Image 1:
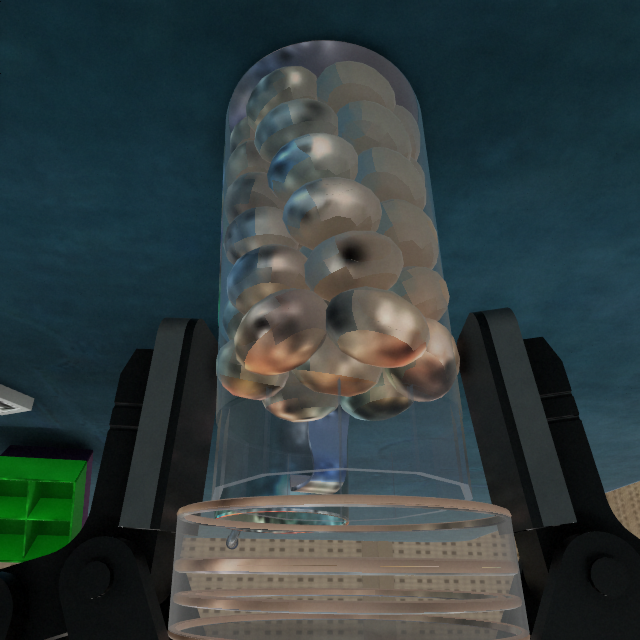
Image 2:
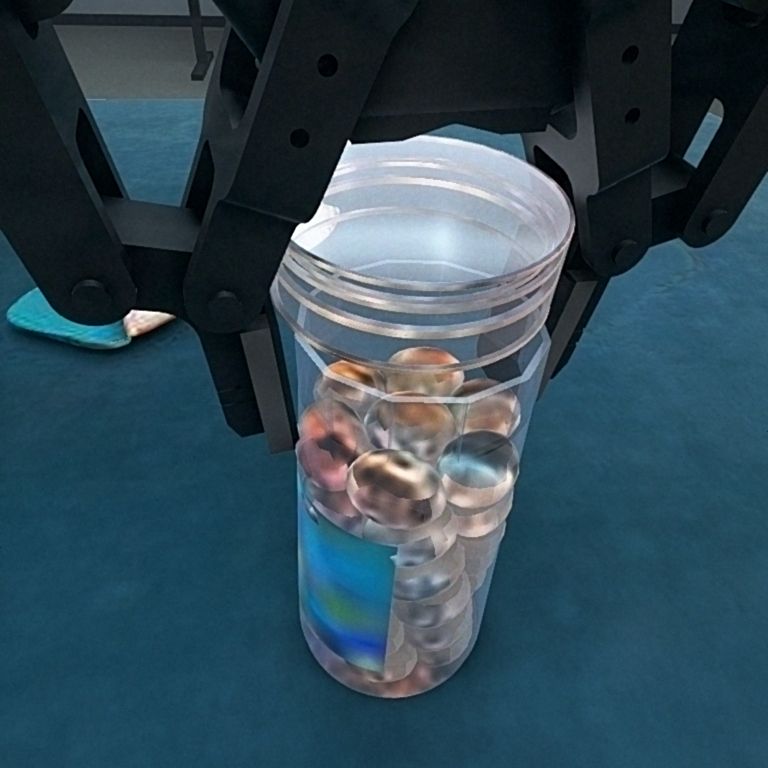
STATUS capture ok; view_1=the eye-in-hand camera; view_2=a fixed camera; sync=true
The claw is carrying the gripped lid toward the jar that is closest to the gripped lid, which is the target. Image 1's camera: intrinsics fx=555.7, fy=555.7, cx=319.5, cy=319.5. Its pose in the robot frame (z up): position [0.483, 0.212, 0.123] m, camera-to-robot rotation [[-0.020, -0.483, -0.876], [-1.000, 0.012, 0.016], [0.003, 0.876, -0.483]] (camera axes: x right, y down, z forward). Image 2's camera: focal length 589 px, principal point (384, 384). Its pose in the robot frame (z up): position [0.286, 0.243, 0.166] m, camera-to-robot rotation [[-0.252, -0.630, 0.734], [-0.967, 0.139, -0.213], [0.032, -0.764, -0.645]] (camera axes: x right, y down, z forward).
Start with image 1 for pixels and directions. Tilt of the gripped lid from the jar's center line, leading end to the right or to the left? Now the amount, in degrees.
1° right
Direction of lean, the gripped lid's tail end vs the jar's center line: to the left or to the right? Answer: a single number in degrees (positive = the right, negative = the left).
-1
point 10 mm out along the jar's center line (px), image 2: (425, 274)
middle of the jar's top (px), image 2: (421, 320)
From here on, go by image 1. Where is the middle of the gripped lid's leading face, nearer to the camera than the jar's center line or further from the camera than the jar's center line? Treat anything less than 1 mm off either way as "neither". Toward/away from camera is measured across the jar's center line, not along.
nearer
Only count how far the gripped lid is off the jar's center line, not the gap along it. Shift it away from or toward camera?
Away
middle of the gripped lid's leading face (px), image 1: (342, 513)
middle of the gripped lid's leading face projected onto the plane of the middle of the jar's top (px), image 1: (341, 490)
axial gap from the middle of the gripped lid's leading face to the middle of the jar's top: 3.9 mm
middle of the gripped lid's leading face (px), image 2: (410, 280)
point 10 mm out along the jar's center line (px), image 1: (342, 558)
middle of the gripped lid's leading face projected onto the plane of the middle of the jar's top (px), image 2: (408, 296)
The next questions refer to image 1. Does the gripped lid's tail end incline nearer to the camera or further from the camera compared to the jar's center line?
further
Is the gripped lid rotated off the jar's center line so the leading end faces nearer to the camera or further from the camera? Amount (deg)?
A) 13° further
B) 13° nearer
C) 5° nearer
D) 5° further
C
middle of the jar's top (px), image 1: (341, 500)
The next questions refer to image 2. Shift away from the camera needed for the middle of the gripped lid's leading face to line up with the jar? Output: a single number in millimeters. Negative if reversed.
-8.1
